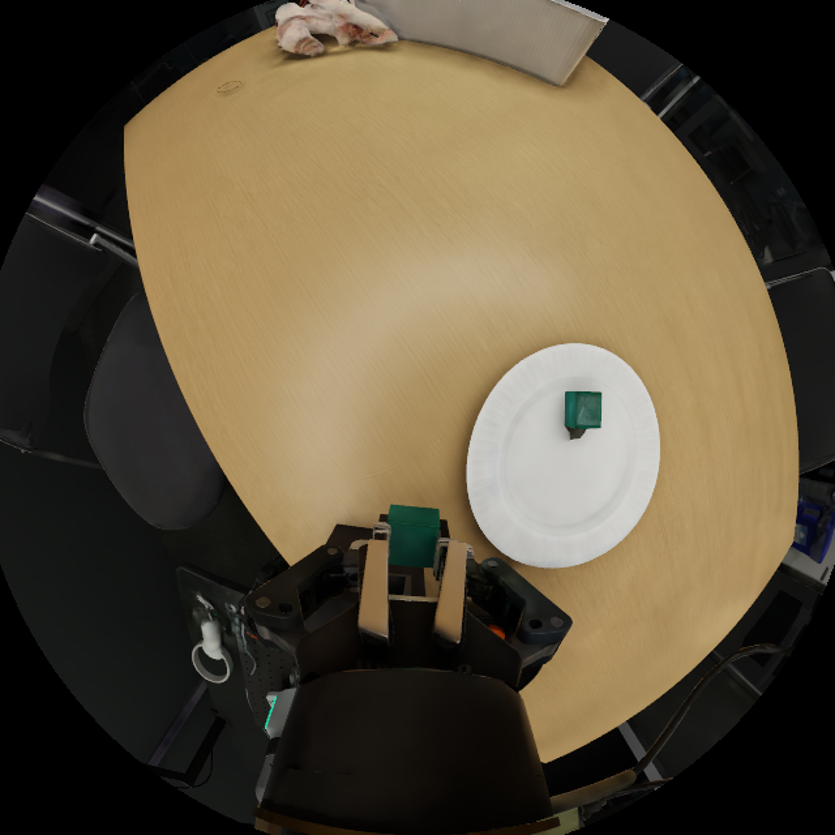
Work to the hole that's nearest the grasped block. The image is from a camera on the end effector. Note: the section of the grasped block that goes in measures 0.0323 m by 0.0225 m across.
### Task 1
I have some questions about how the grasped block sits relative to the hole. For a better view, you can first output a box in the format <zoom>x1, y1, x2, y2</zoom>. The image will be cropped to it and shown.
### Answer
<zoom>330, 500, 480, 650</zoom>
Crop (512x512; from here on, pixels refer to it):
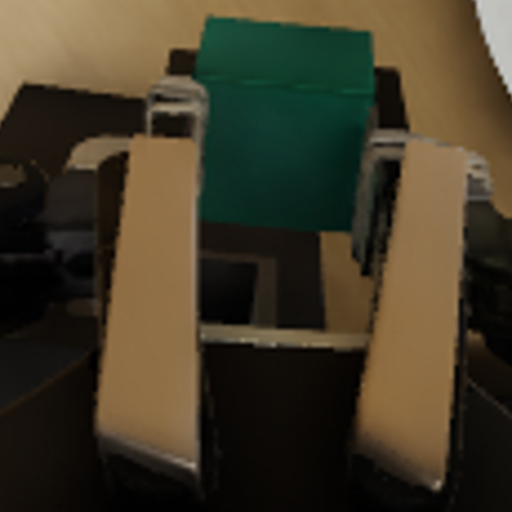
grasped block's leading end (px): (271, 192)
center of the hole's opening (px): (176, 285)
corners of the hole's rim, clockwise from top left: (105, 245), (258, 263), (256, 326), (88, 307)
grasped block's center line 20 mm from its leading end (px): (279, 113)
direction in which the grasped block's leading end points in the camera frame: [-0.09, 0.97, 0.24]
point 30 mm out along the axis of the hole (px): (187, 163)
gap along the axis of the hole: 2.4 cm
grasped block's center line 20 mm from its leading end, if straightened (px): (282, 104)
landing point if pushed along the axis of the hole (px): (260, 287)
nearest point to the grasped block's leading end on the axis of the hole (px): (184, 189)
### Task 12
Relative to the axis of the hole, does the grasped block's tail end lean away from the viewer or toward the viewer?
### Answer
toward
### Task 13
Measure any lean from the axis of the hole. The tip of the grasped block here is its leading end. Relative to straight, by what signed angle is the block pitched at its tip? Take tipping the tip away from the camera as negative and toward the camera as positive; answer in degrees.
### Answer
-9.6°
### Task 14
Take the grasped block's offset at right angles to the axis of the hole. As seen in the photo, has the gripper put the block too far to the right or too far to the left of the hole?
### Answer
It has put it too far to the right.
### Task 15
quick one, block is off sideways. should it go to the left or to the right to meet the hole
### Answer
to the left
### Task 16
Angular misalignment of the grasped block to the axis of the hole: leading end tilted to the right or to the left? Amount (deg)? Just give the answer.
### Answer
right, 1.3°
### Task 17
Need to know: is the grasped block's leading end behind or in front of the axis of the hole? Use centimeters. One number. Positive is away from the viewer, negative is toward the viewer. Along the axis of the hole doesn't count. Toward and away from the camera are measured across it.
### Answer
0.3
